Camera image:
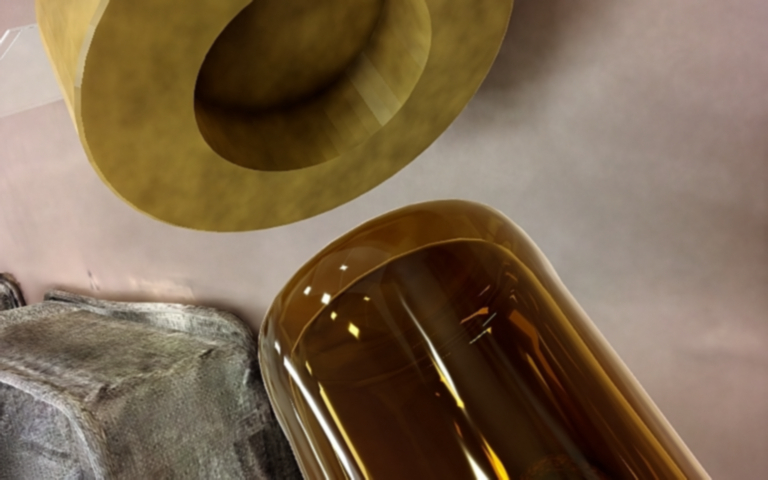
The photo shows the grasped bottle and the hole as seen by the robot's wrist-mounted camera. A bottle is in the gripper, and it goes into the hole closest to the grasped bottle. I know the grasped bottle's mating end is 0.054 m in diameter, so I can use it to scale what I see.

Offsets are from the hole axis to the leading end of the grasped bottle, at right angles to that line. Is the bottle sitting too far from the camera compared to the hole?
Yes
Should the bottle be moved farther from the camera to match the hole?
No
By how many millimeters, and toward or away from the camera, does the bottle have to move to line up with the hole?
3 mm toward the camera.
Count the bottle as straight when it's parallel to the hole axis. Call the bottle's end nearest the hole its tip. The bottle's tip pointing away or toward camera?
away
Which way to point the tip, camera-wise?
Toward the camera.
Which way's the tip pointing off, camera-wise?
Away from the camera.
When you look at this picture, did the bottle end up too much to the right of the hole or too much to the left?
left
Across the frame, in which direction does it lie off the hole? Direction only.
left
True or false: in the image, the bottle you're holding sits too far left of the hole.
True
